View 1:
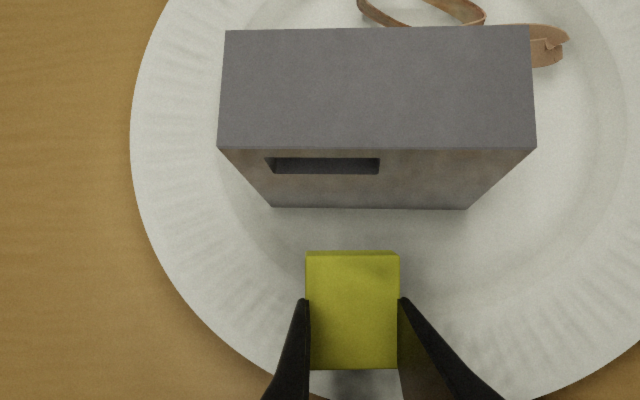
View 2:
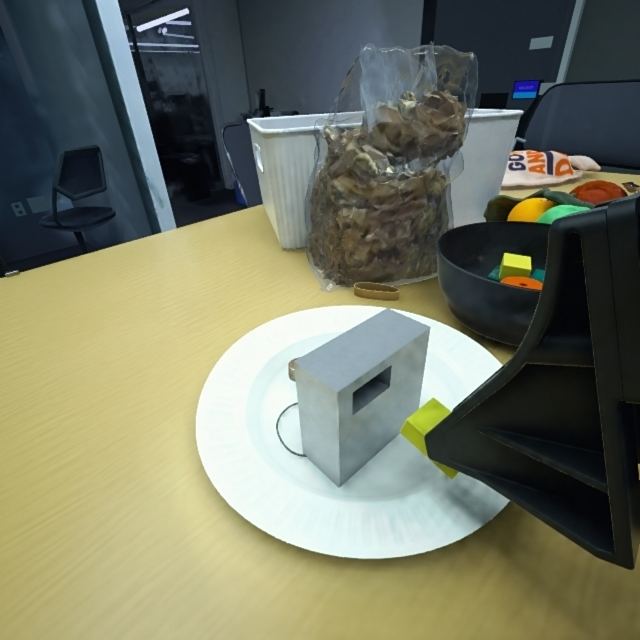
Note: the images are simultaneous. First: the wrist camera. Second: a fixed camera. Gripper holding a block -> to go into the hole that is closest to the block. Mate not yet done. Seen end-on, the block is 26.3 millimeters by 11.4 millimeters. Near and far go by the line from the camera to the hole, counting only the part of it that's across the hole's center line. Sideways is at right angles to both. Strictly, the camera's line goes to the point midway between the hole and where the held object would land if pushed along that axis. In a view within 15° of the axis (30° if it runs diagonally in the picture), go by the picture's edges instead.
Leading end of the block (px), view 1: x=350, y=252
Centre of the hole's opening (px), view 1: x=323, y=166
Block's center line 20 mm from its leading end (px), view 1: x=350, y=321
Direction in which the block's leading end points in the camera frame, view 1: [0.00, -1.00, -0.03]
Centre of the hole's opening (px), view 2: x=372, y=389
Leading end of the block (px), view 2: x=416, y=413
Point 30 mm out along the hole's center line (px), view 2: x=419, y=419
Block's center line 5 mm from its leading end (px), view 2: x=424, y=420
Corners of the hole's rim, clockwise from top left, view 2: x=352, y=392, x=391, y=364, x=389, y=387, x=352, y=415
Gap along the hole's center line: 23.6 mm
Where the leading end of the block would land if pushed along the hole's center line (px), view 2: x=381, y=391
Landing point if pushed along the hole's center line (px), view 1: x=352, y=172
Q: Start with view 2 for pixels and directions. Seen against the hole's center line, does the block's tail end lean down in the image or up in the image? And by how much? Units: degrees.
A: 9° down
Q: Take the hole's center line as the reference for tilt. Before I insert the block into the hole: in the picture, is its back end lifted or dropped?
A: Dropped
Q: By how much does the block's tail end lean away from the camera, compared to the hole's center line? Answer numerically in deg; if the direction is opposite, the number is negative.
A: 11
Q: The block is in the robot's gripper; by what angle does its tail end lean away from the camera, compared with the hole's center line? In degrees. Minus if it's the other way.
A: 11
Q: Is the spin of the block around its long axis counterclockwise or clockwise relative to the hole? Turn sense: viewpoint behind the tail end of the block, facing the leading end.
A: Clockwise
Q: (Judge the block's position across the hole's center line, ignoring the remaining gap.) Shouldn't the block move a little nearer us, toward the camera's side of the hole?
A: Yes
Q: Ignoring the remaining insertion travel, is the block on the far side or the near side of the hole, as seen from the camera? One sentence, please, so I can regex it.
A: It is on the far side.
